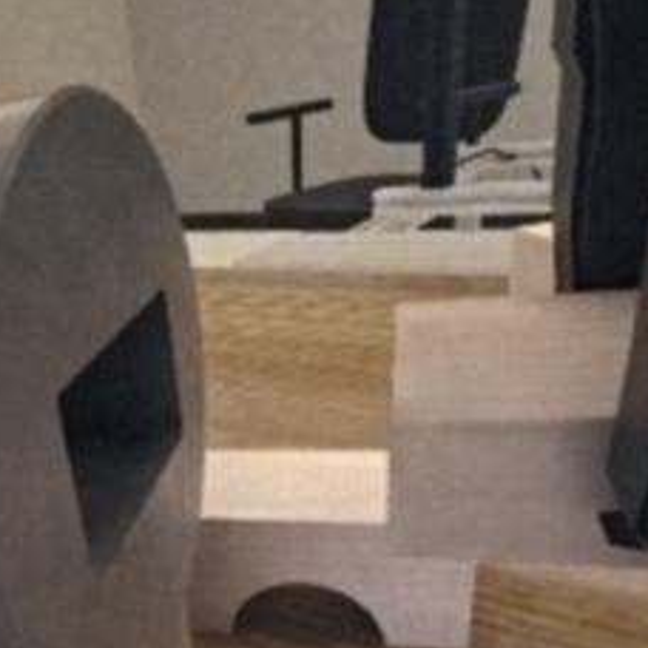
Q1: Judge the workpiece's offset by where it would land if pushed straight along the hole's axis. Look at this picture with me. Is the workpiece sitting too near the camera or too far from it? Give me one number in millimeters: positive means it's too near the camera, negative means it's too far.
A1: -5 mm
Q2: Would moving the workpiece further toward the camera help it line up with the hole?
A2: Yes
